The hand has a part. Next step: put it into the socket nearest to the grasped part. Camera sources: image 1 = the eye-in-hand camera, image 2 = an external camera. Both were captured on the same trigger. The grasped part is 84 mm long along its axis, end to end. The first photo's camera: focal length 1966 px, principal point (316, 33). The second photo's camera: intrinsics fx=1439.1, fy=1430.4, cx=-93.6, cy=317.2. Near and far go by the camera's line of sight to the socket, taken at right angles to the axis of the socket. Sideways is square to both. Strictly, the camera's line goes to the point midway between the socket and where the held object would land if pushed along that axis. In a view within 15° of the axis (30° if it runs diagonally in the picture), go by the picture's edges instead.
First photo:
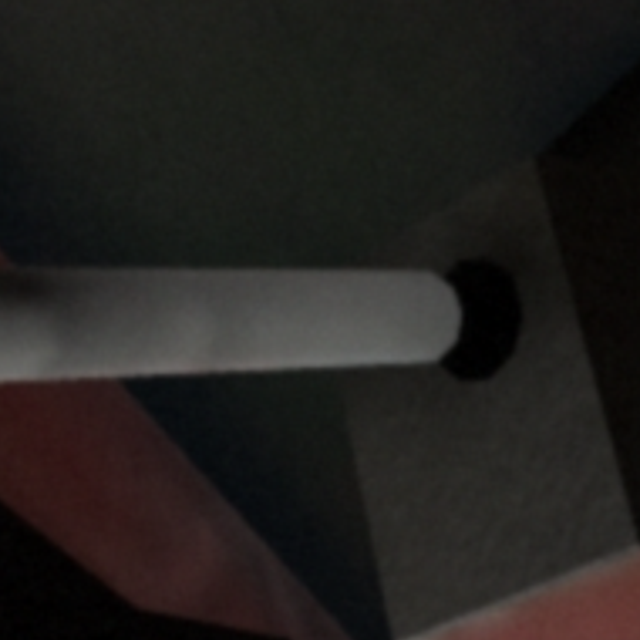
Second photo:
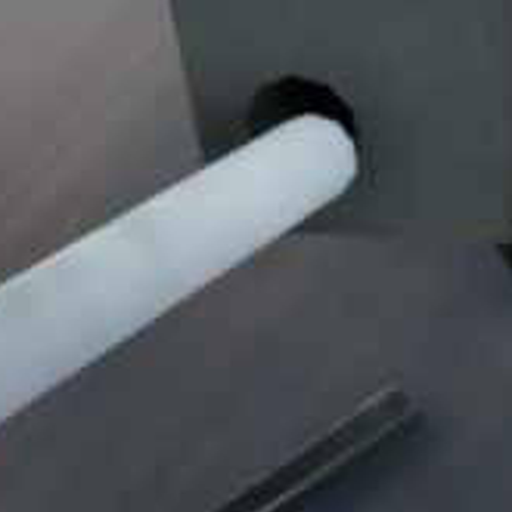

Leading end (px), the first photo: (429, 316)
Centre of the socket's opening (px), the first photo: (474, 319)
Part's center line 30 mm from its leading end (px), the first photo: (118, 322)
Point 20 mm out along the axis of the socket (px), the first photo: (262, 290)
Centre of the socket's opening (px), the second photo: (300, 131)
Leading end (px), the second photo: (319, 153)
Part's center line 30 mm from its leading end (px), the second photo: (75, 304)
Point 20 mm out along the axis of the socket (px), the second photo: (171, 257)
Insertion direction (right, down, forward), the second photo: [0.60, -0.50, 0.62]
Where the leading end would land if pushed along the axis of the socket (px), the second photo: (330, 142)
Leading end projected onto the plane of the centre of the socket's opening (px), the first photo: (449, 319)
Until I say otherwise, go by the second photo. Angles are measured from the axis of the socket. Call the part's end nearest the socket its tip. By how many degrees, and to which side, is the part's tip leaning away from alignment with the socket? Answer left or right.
8 degrees, right
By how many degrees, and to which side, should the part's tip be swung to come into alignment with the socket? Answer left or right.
8 degrees, left
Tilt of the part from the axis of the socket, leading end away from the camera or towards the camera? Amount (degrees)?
Away, 3 deg
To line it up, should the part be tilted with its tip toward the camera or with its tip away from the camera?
Tilt it 3° with its tip toward the camera.
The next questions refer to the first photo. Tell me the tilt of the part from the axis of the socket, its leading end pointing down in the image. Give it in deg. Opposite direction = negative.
-5
